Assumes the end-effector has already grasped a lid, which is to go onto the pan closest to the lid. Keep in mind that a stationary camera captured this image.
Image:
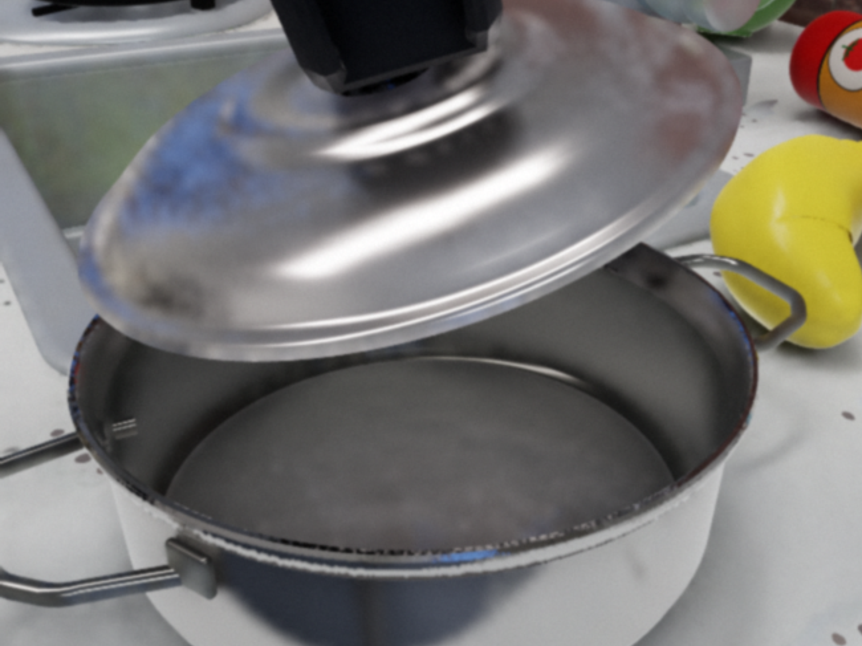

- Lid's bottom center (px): (406, 151)
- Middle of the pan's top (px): (423, 326)
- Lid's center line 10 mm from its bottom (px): (386, 89)
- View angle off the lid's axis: 66°
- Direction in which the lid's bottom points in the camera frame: [0.22, 0.80, 0.56]
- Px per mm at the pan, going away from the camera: 3.3
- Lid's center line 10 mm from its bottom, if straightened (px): (404, 85)
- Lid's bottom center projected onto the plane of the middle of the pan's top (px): (409, 288)
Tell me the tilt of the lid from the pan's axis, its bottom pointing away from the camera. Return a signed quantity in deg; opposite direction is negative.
5
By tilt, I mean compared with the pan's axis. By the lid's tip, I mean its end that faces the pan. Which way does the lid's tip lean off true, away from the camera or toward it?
Away
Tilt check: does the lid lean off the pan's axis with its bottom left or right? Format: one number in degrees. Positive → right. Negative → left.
15
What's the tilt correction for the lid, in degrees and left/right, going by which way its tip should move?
15° left
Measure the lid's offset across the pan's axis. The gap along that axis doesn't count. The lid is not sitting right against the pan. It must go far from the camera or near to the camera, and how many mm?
Near to the camera, by 12.5 mm.
